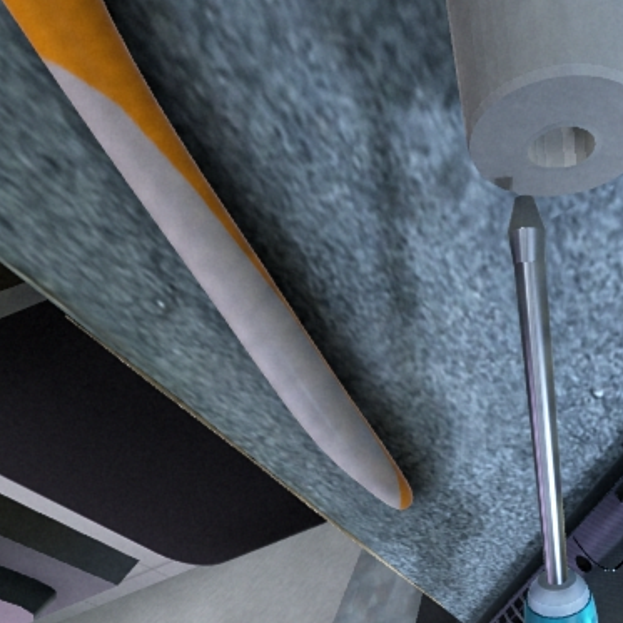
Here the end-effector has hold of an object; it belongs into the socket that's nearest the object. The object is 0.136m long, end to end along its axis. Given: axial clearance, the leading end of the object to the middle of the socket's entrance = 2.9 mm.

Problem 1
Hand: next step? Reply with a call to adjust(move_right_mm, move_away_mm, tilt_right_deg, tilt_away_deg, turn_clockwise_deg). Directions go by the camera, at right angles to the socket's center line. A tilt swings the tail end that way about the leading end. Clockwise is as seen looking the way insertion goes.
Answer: adjust(4.5, -1.6, 1, -11, 0)
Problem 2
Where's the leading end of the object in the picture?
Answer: (523, 197)
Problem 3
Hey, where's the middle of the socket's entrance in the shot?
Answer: (561, 149)
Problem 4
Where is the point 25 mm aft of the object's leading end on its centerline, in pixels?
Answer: (546, 427)
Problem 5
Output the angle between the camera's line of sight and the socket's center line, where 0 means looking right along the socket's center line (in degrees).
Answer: 64
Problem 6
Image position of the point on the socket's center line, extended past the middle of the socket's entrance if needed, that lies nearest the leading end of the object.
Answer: (564, 184)
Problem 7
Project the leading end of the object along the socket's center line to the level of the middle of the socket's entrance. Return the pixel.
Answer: (519, 163)
